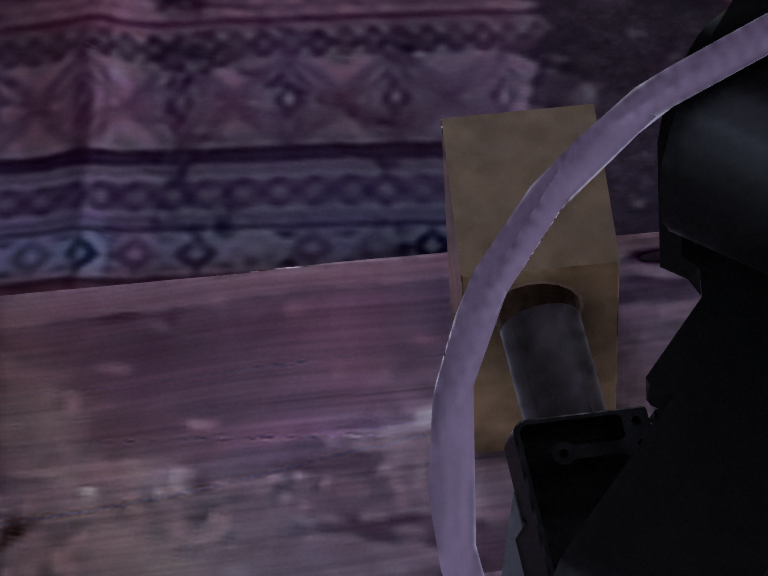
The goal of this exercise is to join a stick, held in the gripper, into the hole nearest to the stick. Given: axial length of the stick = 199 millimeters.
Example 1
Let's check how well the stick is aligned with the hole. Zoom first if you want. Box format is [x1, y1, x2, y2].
[460, 220, 640, 400]
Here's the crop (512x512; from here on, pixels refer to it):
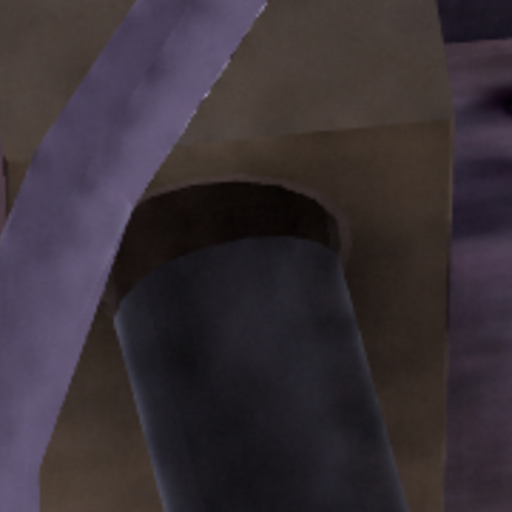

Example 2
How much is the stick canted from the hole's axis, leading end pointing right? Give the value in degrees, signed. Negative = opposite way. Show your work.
Leading end at (227, 296)
10 mm back along its center line: (253, 384)
If it were straight, that would be at (239, 379)
The difference has a component of 12.2 px right
At about 10.26 px/mm, that's 12.2 / 10.26 = 1.2 mm
Its back end leans asin(1.2 / 10) = 7° that way, so its leading end points left
Answer: -7

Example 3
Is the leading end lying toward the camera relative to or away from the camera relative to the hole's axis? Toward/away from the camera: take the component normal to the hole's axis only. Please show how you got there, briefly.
Leading end at (227, 296), hole at (215, 256)
Gap along the axis ≈ 6.2 mm
Pushed straight in, it lands at (220, 246)
Its miss has a component of 9.1 px toward the camera
Scale that way ≈ 5.93 px/mm
Offset = 9.1 / 5.93 = 1.5 mm
Answer: toward

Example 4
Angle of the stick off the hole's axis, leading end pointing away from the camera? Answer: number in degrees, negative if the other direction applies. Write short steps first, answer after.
If it were straight, the stick would be seen about 54° from end-on
It's seen about 63° from end-on
Its back end leans 63 - 54 = 9° away from the camera, so its leading end points toward the camera
Answer: -9

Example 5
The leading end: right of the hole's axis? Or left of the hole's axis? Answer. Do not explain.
right

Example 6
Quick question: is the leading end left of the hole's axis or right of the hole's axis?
right

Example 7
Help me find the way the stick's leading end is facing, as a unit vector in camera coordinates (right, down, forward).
[-0.22, -0.85, 0.48]
